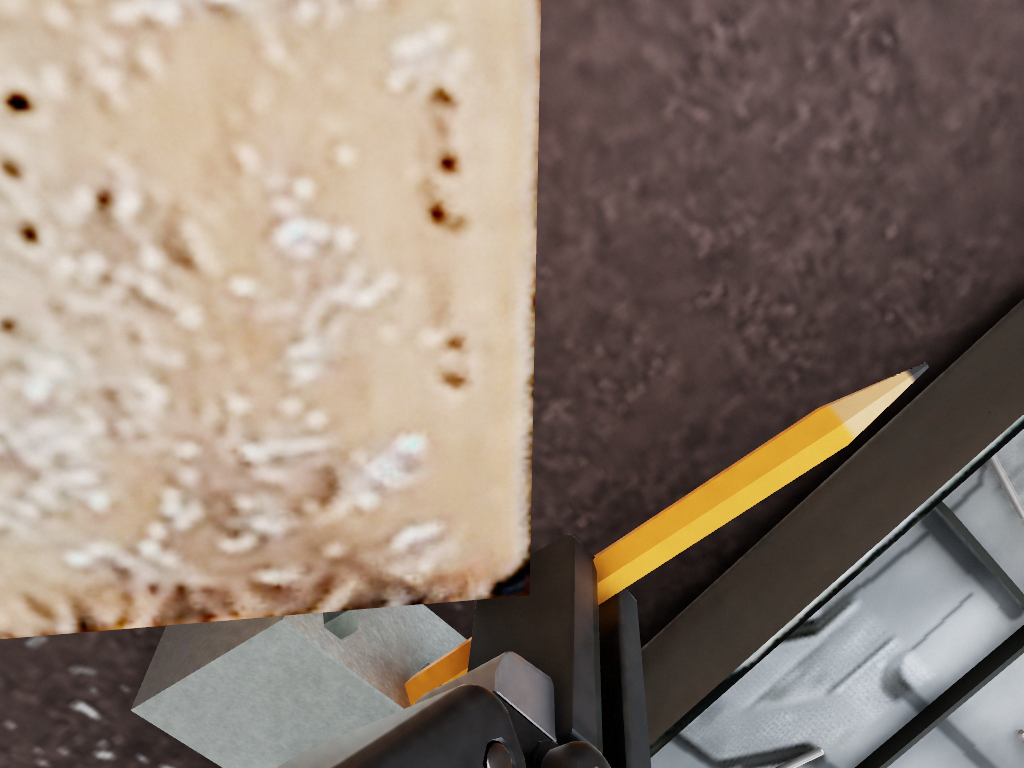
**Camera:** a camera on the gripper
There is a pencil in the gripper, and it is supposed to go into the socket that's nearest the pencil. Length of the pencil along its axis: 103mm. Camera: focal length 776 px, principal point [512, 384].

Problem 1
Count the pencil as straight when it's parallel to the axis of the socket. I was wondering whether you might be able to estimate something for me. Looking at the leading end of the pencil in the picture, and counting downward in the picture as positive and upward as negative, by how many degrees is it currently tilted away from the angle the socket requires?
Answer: +7°
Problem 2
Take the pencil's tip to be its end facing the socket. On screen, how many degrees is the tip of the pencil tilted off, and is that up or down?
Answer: 7°, down
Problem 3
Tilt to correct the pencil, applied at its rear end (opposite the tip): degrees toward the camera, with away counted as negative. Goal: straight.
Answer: 12°
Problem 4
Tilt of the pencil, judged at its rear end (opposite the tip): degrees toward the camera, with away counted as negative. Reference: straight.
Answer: -12°
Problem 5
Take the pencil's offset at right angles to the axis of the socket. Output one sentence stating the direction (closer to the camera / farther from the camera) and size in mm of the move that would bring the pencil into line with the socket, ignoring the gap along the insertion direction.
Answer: Move it 6.7 mm farther from the camera.
